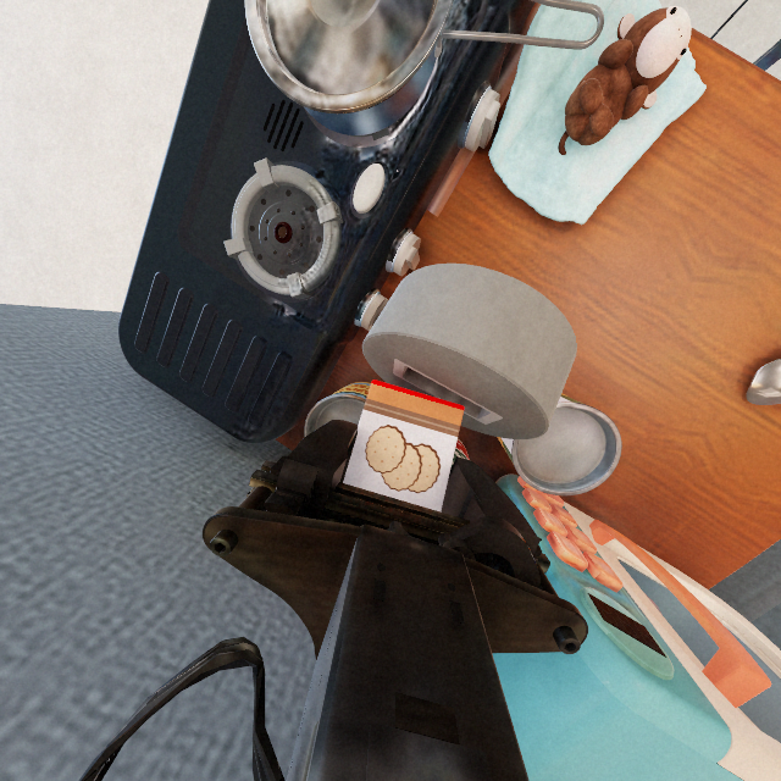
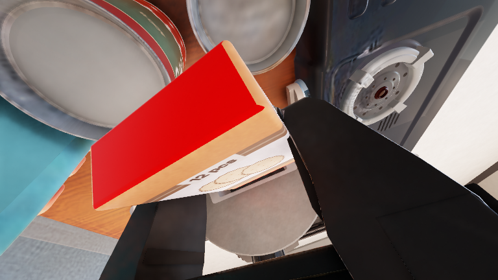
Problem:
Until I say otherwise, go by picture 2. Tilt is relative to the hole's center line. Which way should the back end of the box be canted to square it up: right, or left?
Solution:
It should be canted right.
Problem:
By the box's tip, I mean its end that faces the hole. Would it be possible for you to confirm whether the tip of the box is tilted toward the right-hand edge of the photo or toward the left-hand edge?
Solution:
It is tilted toward the right-hand edge.
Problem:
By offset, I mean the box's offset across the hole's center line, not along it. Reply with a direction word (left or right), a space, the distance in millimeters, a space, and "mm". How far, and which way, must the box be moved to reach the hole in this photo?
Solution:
left 11 mm
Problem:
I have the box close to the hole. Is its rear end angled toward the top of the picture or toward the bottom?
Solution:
Bottom
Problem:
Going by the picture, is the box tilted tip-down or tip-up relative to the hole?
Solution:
tip-up
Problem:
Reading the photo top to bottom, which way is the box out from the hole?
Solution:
Toward the top
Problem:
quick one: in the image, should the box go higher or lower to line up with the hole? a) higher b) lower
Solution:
b
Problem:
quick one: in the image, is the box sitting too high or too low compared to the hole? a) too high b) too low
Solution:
a
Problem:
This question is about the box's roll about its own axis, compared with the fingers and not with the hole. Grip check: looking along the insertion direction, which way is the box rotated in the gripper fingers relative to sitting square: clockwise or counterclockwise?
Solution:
Counterclockwise
